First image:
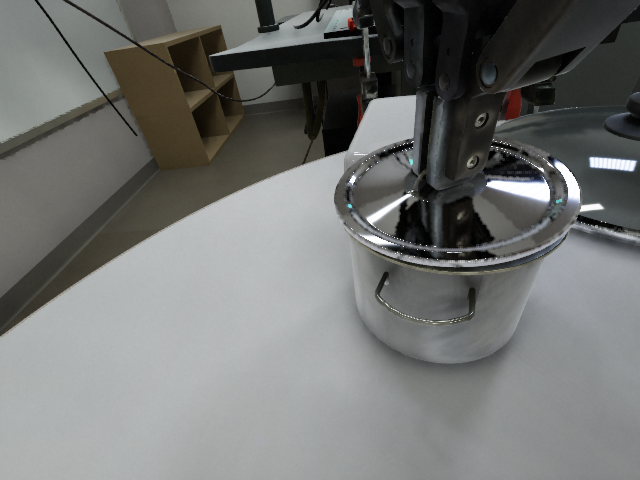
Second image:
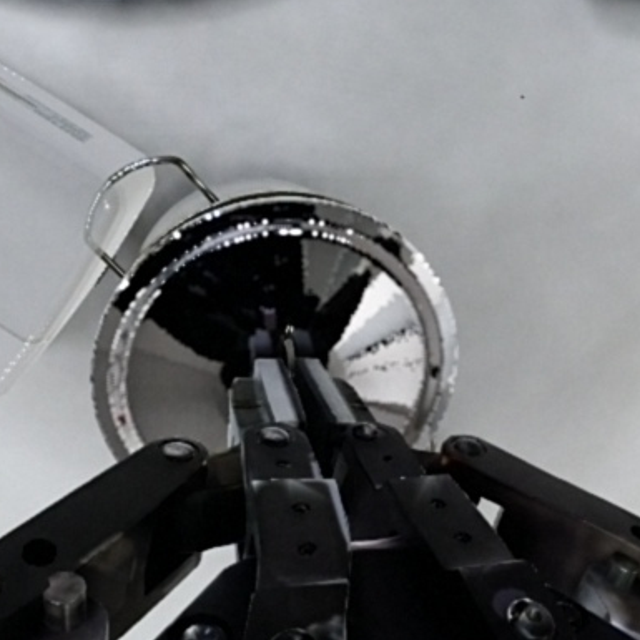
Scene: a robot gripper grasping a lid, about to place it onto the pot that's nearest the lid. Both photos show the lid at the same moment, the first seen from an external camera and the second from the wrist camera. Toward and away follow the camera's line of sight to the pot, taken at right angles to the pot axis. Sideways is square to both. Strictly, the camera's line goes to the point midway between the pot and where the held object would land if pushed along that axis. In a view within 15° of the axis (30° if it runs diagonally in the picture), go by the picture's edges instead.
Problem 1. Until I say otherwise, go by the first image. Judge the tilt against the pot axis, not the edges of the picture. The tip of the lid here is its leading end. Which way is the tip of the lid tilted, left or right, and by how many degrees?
Right, 2 degrees
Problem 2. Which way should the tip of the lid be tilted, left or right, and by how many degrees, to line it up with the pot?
Left, 2 degrees
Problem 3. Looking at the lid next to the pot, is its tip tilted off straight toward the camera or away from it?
Its tip is tilted off away from the camera.
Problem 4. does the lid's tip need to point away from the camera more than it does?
no
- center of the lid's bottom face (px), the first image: [443, 187]
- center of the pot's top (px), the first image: [443, 198]
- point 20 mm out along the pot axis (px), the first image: [447, 158]
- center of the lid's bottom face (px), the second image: [279, 382]
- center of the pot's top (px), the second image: [277, 371]
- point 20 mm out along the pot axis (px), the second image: [287, 403]
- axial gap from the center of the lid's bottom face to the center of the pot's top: 5.8 mm
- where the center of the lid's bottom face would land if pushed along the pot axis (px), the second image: [276, 373]
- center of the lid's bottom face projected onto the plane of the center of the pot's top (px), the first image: [441, 198]
